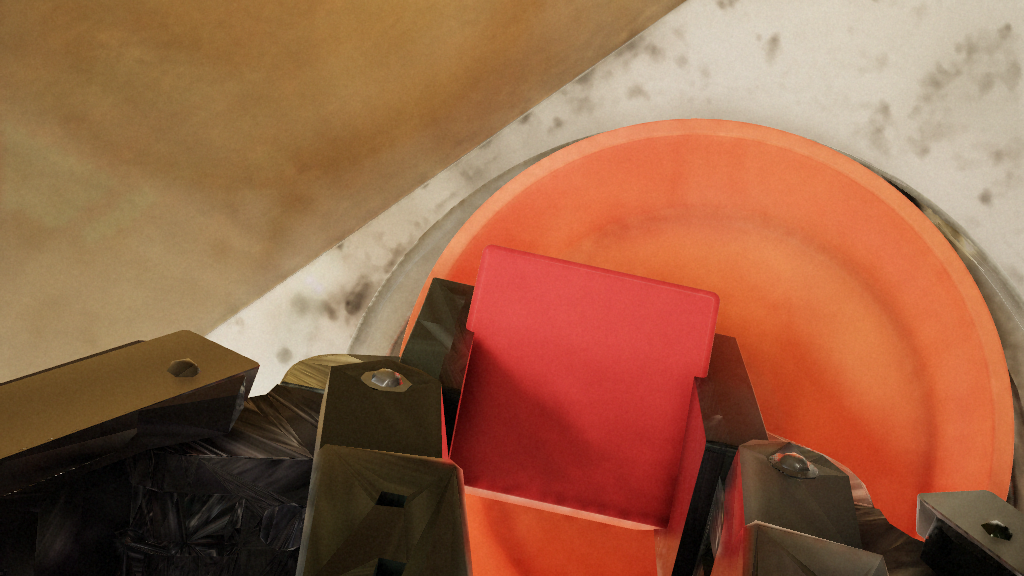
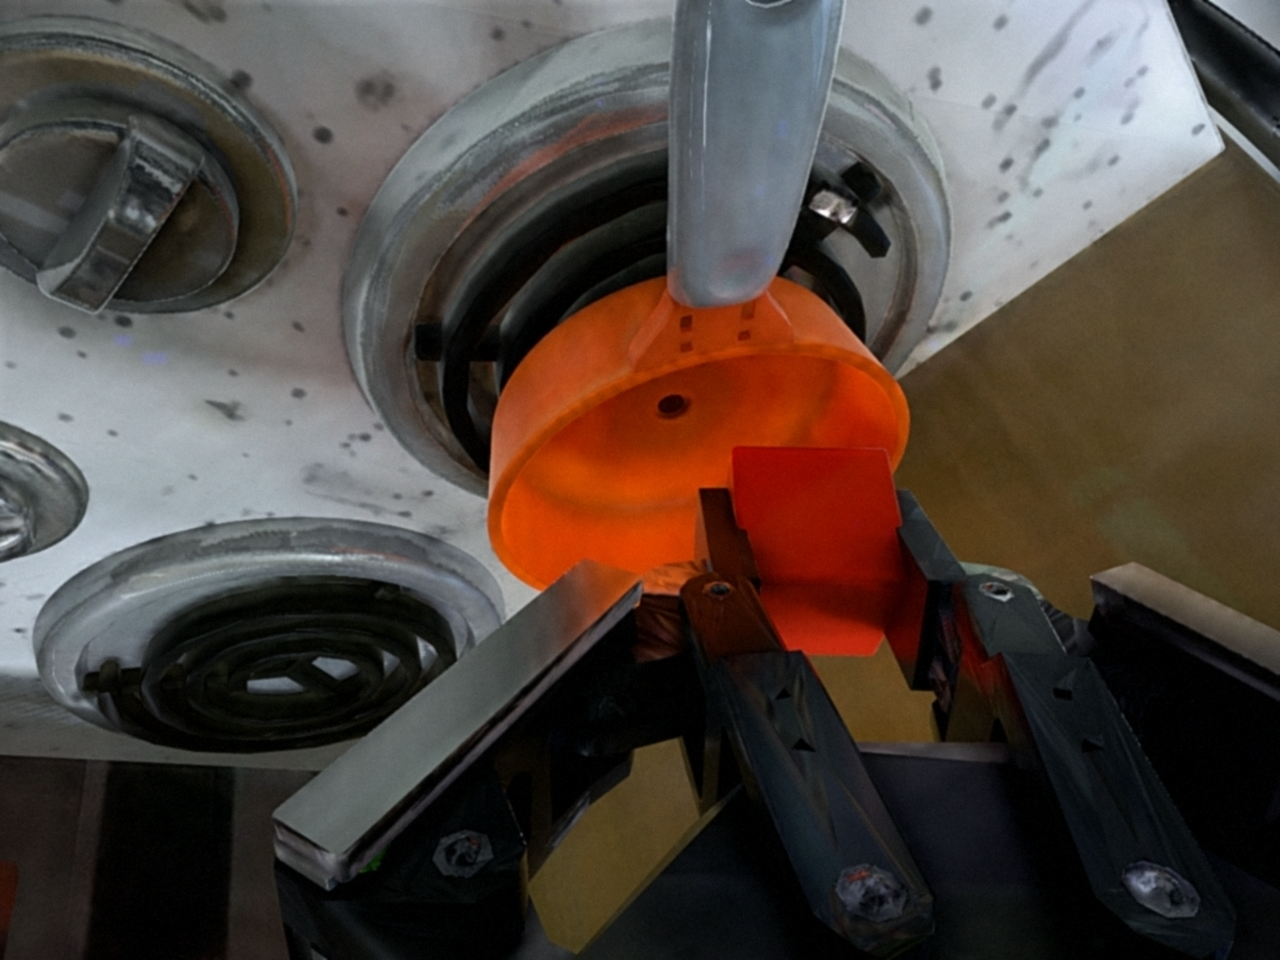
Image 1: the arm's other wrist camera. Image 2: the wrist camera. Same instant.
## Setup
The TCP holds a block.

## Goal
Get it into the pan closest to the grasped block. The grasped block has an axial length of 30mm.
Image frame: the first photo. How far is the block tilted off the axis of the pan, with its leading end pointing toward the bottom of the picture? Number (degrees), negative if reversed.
-4
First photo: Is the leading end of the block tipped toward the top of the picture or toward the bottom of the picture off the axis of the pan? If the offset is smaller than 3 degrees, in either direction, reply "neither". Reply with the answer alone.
Up
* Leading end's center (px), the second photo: x=796, y=489
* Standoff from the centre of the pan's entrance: 6 mm
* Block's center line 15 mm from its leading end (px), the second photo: x=804, y=552
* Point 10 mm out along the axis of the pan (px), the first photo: x=684, y=392
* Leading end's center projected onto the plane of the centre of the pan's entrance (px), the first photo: x=563, y=414
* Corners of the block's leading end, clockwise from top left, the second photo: x=731, y=443, x=888, y=446, x=854, y=529, x=717, y=527
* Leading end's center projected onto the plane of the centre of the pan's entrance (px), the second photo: x=787, y=466
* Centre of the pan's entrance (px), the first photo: x=686, y=404
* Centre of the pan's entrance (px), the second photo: x=704, y=494
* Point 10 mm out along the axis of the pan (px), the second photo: x=717, y=535
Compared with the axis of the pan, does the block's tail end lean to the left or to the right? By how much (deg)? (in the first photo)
13 degrees right
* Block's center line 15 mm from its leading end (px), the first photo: x=568, y=396
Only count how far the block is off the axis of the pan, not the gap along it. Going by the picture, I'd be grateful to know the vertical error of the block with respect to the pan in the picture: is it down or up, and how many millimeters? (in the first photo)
Down, 1 mm
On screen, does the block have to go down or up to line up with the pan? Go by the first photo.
Up
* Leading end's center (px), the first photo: x=558, y=407
